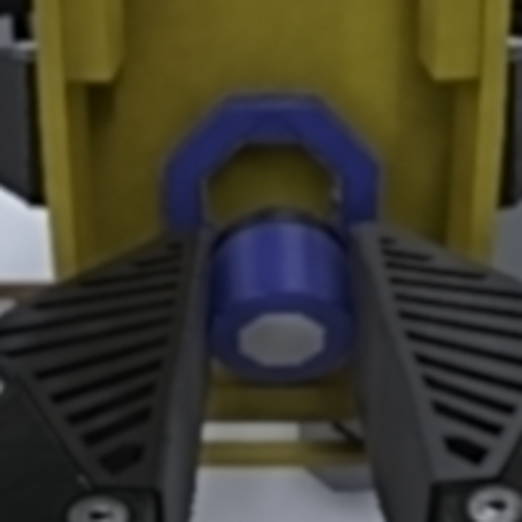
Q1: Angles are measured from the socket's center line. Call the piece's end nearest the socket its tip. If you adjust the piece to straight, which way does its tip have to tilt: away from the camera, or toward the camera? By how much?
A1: Away from the camera, 19 degrees

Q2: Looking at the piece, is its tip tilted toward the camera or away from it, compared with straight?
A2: toward

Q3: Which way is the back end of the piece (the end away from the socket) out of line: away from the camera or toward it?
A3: Away from the camera

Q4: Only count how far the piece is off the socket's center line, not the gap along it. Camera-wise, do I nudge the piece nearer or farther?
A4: nearer

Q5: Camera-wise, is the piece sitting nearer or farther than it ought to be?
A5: farther
